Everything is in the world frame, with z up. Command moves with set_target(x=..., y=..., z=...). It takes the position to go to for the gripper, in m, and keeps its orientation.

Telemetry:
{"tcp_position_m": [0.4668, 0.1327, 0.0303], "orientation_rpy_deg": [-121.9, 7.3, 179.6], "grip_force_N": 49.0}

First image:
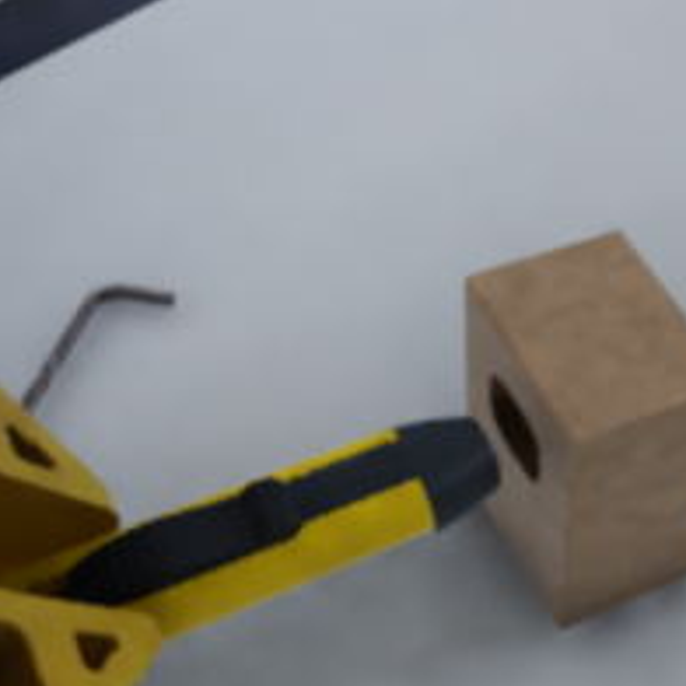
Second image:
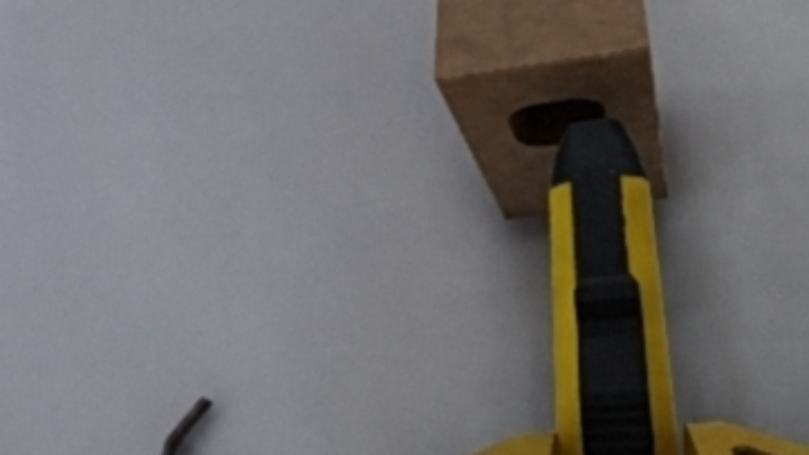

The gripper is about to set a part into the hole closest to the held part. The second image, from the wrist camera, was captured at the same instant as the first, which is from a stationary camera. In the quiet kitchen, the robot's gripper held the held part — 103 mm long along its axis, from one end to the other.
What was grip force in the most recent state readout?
49.0 N
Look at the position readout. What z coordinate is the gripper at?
0.0303 m
